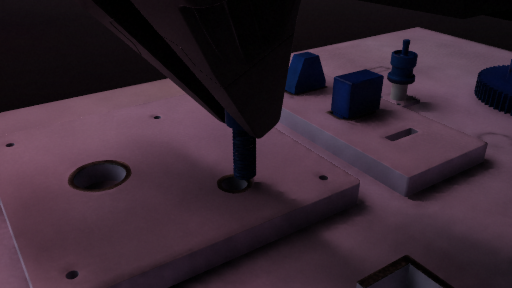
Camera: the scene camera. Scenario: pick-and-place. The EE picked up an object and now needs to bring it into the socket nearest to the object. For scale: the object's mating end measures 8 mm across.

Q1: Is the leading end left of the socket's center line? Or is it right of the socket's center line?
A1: right

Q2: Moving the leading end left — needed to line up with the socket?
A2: yes

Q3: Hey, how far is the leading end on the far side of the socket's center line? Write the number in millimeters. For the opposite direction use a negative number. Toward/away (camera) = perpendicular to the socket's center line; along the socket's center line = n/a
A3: -0.2
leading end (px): x=244, y=174
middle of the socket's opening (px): x=234, y=183
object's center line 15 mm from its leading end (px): x=244, y=136
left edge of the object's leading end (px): x=233, y=174
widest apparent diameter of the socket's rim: 26 px
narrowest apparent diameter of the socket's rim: 14 px
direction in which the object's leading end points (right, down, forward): [0.00, 0.88, 0.47]
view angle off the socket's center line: 58°
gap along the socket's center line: 3.8 mm
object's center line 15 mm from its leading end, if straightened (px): x=244, y=136
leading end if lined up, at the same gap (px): x=234, y=174
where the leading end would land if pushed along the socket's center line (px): x=244, y=183
